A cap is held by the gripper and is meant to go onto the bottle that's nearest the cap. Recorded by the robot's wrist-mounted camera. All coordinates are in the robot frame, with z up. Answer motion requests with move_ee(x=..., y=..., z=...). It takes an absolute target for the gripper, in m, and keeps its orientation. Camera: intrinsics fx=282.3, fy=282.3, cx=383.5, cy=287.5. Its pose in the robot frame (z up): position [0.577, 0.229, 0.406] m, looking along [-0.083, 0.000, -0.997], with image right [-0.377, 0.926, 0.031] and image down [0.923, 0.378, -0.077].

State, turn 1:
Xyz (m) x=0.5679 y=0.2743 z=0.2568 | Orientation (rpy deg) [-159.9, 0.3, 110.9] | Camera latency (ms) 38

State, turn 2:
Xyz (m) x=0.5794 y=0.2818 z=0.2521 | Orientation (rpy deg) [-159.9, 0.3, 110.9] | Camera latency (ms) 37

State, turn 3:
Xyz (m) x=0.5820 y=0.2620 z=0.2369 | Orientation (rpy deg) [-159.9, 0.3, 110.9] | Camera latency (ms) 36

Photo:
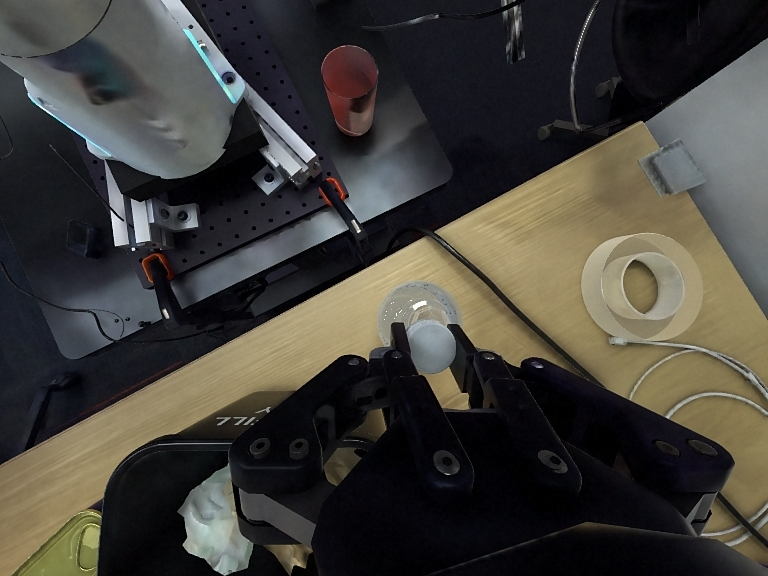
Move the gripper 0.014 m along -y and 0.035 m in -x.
move_ee(x=0.5470, y=0.2480, z=0.2369)

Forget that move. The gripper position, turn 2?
x=0.5794 y=0.2818 z=0.2521

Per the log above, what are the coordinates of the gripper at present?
x=0.5820 y=0.2620 z=0.2369

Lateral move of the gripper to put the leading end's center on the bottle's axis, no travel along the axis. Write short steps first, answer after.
Now at x=0.5820 y=0.2620 z=0.2369
Move by x=-0.0108 y=0.0007 z=0.0000
x: 0.5820 - 0.0108 = 0.5712
y: 0.2620 + 0.0007 = 0.2627
z: 0.2369 + 0.0000 = 0.2369
Answer: move_ee(x=0.5712, y=0.2627, z=0.2369)
